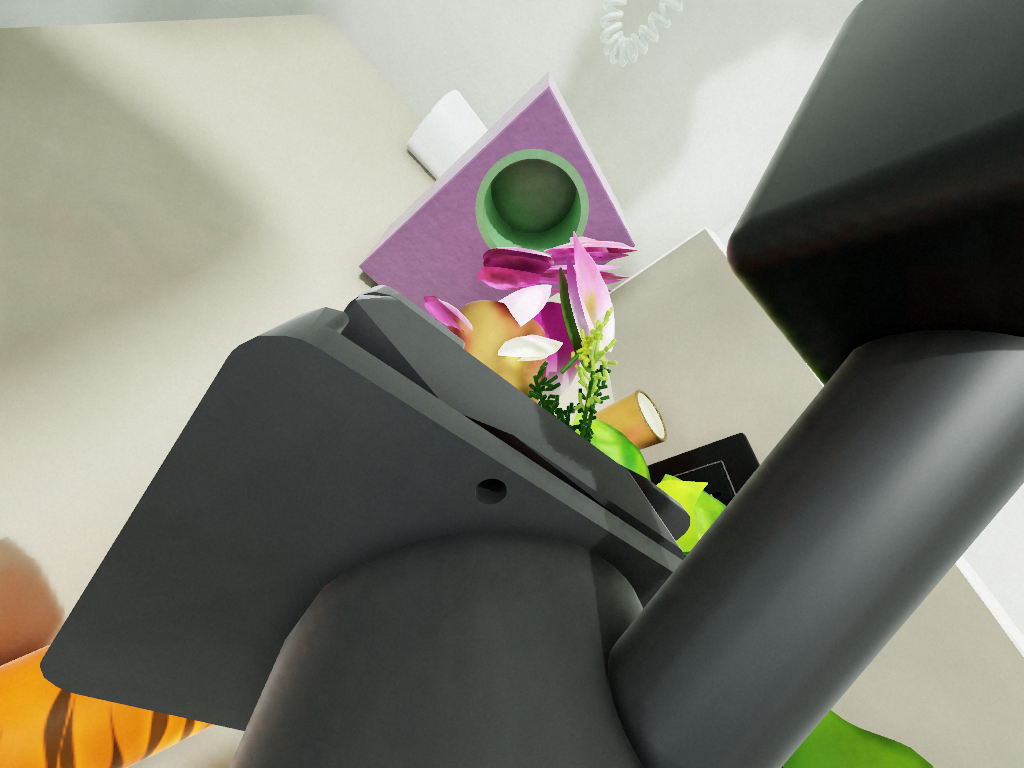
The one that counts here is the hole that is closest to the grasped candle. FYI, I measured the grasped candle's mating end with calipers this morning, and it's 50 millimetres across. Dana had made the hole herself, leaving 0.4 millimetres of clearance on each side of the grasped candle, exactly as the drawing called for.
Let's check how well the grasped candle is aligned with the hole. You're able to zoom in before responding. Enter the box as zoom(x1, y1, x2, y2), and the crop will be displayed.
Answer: zoom(360, 90, 690, 420)
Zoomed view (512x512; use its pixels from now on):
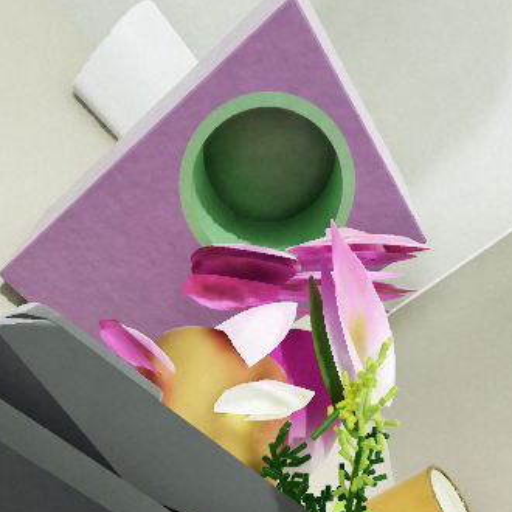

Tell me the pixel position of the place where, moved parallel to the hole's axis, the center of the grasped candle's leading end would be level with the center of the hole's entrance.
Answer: (237,274)

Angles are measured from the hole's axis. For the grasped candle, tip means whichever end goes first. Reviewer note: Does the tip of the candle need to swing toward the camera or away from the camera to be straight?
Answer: The tip needs to swing 11° away from the camera.

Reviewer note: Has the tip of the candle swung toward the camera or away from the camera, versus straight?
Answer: The tip has swung 11° toward the camera.

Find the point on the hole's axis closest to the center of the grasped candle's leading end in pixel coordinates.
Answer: (257,295)

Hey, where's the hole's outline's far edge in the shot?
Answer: (256,264)

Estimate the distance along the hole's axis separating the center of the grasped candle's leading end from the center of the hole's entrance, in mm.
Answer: 66 mm

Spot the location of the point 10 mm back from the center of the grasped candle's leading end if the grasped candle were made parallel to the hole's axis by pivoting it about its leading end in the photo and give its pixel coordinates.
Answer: (218,408)

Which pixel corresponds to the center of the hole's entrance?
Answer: (266,193)

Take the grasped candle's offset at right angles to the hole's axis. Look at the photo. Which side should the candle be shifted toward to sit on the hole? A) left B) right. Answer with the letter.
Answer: B

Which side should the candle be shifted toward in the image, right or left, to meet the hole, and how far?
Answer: Right, 7 mm

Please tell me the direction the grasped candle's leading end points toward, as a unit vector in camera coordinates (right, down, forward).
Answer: [0.32, -0.78, 0.53]

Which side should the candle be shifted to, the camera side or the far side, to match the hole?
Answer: The camera side, 30 mm.

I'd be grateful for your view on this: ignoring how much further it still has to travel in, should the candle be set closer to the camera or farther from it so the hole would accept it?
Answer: closer

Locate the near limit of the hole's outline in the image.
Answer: (277,107)

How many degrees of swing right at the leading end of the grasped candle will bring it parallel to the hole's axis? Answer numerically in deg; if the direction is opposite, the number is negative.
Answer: -14

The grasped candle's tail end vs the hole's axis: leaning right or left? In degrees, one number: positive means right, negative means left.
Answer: -14

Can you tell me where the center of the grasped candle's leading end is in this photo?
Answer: (221,385)
